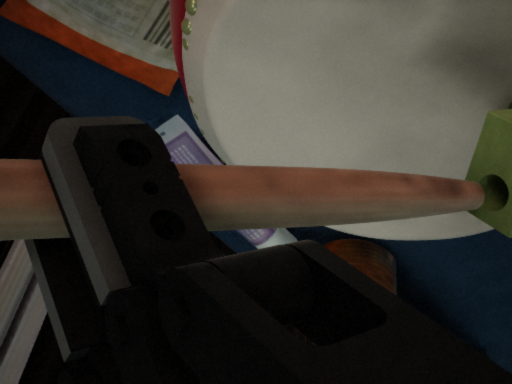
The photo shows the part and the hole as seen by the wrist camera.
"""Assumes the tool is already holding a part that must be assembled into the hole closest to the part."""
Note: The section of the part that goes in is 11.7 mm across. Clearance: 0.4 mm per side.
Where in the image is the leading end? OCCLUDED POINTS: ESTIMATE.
[475, 195]

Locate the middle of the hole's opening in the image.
[492, 192]

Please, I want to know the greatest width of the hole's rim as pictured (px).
37

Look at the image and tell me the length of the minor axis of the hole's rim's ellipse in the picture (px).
31

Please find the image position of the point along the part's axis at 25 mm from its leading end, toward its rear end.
[424, 195]

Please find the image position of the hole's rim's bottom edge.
[496, 211]

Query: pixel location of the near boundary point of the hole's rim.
[508, 189]

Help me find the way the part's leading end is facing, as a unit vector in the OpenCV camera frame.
[0.82, 0.00, 0.57]

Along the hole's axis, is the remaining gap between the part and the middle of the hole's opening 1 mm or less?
no

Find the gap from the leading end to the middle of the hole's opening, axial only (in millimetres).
8.8

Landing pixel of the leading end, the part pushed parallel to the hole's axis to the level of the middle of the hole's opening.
[492, 192]

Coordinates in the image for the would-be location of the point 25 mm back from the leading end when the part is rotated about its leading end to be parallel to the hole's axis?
[421, 205]

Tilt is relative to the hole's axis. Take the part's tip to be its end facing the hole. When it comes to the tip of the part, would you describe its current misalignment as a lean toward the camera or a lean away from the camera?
Away

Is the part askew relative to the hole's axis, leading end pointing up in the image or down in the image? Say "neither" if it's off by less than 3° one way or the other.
down

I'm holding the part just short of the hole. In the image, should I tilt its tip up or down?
Up

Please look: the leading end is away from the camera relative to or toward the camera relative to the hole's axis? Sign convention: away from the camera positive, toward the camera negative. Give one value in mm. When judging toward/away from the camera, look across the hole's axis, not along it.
0.0
